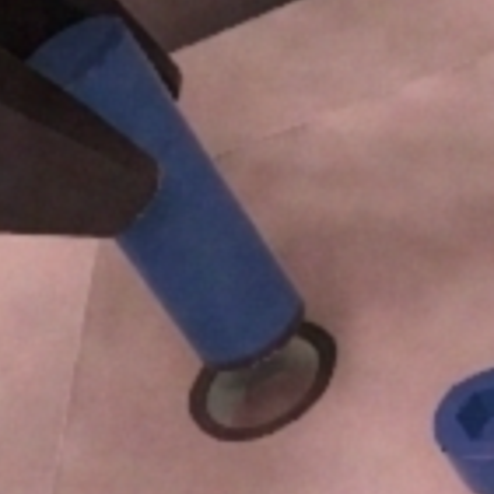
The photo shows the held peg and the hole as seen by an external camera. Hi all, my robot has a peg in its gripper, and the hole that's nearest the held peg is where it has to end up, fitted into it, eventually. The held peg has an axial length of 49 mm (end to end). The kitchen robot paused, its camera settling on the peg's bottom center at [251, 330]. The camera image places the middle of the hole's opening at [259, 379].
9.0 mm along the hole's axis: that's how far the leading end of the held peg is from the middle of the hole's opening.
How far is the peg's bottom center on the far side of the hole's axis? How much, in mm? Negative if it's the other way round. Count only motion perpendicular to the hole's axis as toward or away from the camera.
-0.8
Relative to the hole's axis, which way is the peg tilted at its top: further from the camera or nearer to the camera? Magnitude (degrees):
4 deg further
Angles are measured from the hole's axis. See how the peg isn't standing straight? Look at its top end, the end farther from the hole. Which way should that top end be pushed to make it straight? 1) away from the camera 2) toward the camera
2
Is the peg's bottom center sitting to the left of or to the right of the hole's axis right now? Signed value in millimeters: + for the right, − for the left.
3.0
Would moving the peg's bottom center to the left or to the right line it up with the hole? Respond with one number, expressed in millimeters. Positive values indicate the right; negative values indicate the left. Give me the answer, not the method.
-3.0
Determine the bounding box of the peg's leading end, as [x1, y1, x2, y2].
[198, 288, 307, 373]
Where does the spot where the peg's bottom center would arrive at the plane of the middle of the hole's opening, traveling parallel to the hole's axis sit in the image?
[280, 370]
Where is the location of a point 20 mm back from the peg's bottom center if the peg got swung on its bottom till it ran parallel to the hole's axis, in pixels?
[182, 233]
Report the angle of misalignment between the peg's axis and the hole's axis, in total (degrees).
4
